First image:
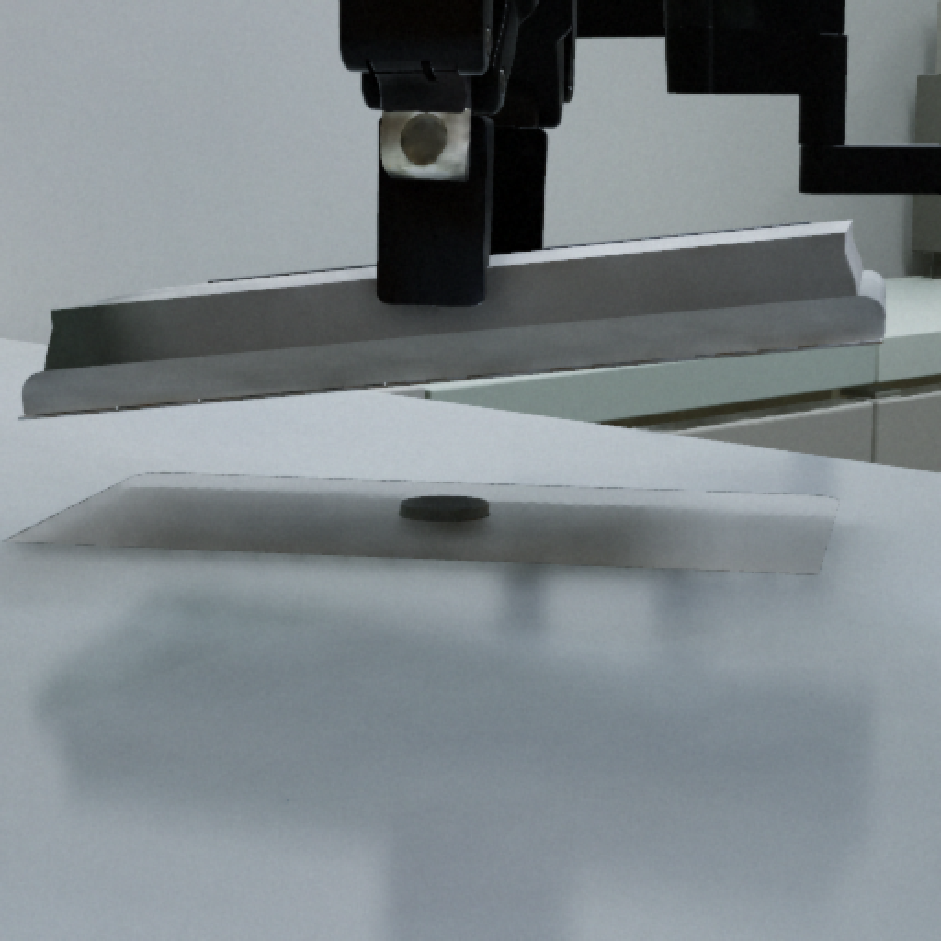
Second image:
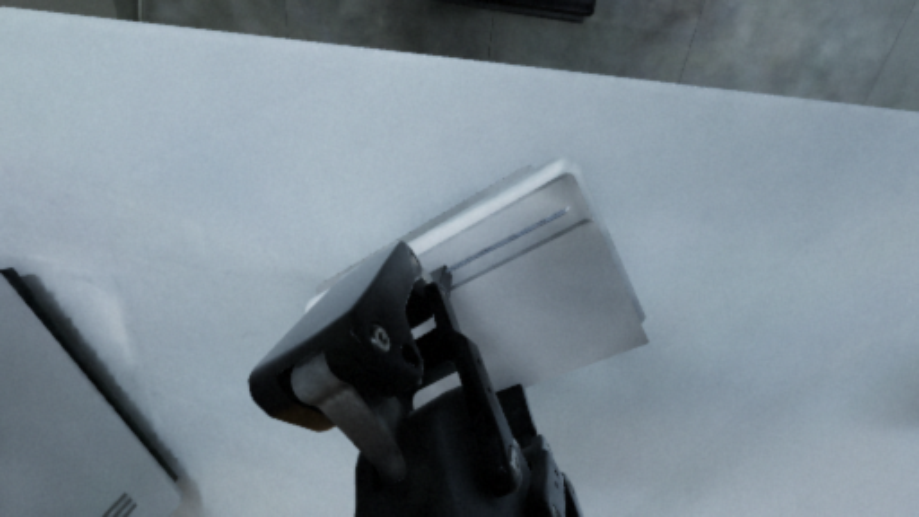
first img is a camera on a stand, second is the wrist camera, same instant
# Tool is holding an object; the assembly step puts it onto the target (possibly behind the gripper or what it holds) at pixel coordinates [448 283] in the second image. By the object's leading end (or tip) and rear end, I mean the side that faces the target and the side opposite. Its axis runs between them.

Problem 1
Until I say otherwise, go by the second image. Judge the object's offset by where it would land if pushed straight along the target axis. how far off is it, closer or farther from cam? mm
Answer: closer, 1 mm
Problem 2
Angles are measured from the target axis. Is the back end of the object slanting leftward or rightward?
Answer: It slants leftward.
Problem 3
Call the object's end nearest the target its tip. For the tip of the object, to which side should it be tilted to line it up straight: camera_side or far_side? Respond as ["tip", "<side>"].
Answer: ["tip", "far_side"]
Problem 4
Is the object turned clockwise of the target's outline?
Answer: No.
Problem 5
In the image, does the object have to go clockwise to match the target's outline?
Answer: Yes.
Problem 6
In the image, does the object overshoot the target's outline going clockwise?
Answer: No.
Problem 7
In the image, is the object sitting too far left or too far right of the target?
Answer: Right
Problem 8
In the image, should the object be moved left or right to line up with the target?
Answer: Left
